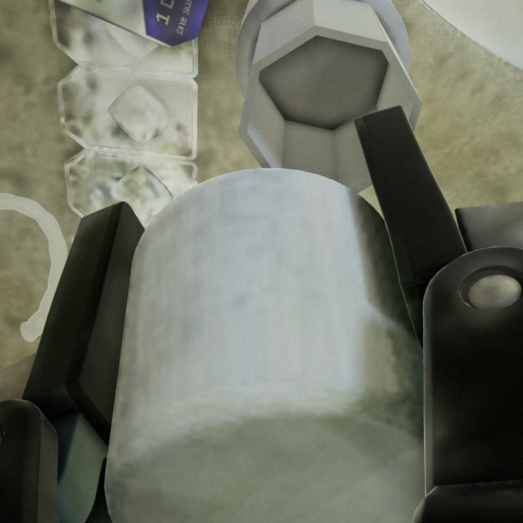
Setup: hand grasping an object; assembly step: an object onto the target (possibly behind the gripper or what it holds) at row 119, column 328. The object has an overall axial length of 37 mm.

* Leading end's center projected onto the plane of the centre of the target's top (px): (273, 184)
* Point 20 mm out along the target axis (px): (333, 166)

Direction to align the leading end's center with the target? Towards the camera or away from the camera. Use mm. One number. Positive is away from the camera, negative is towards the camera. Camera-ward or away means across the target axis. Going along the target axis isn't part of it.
-11.6

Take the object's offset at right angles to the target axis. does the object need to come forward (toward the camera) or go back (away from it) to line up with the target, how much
forward, 11.6 mm

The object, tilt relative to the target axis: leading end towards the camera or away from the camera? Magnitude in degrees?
Towards, 8.9 deg

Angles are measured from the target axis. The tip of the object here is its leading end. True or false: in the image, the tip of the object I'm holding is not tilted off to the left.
False

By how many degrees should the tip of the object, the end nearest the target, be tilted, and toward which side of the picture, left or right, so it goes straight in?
4.2° to the right
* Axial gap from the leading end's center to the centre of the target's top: 28.4 mm
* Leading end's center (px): (266, 269)
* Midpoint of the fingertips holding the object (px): (261, 213)
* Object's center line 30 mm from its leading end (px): (276, 456)
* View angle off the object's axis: 39.5 deg
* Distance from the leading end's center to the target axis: 14.8 mm
